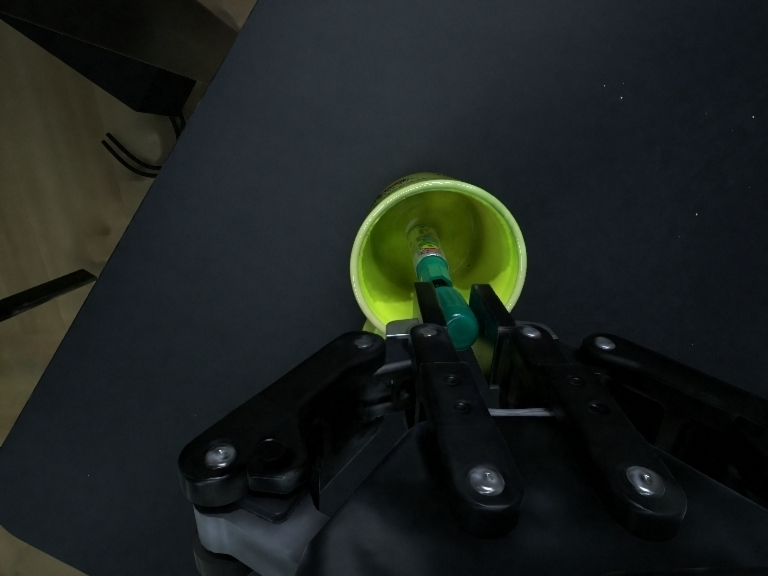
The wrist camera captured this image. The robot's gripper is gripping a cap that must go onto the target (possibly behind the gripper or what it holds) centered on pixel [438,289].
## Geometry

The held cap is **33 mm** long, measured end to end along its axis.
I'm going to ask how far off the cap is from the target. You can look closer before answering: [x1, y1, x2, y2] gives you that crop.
[370, 240, 500, 370]
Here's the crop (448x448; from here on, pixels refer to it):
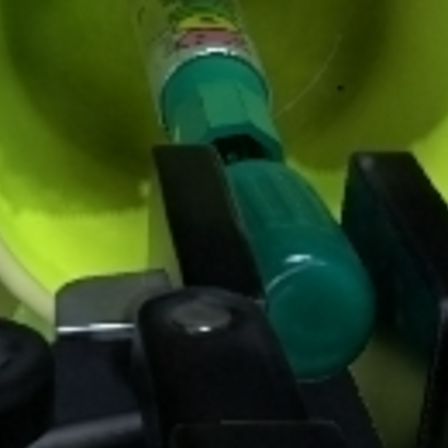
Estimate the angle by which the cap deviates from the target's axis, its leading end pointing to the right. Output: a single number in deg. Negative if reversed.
-4
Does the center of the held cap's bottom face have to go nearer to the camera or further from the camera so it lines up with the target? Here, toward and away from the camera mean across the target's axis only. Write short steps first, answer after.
Leading end at (253, 230), target at (235, 171)
Gap along the axis ≈ 9.6 mm
Pushed straight on, it lands at (245, 204)
Its miss has a component of 34.5 px further from the camera
Scale that way ≈ 7.64 px/mm
Offset = 34.5 / 7.64 = 4.5 mm
Final answer: Nearer
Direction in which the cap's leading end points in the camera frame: [-0.03, -0.22, 0.97]
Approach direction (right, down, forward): [0.02, -0.30, 0.95]
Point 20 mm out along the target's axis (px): (252, 226)
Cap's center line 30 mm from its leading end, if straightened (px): (285, 333)
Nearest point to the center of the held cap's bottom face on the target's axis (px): (243, 196)
